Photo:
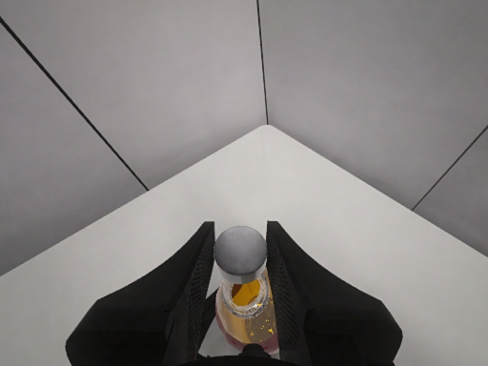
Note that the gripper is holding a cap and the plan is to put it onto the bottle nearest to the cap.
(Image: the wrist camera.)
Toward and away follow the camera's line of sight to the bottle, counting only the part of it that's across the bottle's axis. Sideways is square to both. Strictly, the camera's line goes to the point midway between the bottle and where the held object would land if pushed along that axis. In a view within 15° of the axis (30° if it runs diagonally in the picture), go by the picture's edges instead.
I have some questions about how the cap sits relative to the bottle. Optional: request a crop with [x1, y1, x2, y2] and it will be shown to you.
[180, 210, 330, 360]
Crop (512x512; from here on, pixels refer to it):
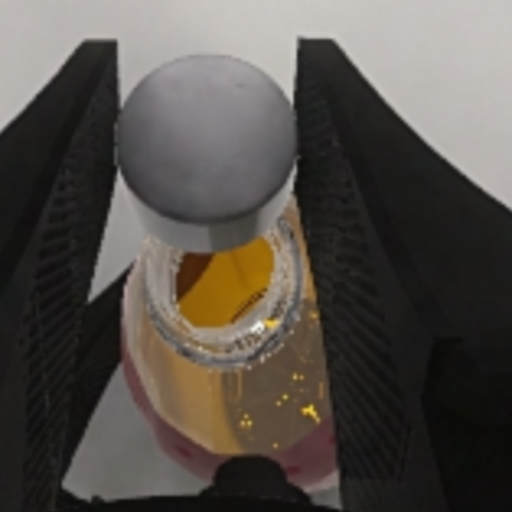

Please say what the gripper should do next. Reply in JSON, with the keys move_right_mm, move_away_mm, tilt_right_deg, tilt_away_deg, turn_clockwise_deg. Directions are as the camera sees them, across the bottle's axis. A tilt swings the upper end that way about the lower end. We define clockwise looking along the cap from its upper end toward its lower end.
{"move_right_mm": -6.8, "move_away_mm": -10.3, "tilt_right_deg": -11, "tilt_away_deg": -2, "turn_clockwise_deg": 0}
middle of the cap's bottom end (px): (208, 164)
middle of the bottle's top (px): (211, 251)
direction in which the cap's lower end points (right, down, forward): [0.01, 0.73, 0.69]
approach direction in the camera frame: [0.16, 0.63, 0.76]
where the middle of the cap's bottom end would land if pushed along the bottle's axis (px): (215, 178)
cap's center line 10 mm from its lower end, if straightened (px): (197, 142)
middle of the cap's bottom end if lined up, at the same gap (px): (203, 240)
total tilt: 10.8°
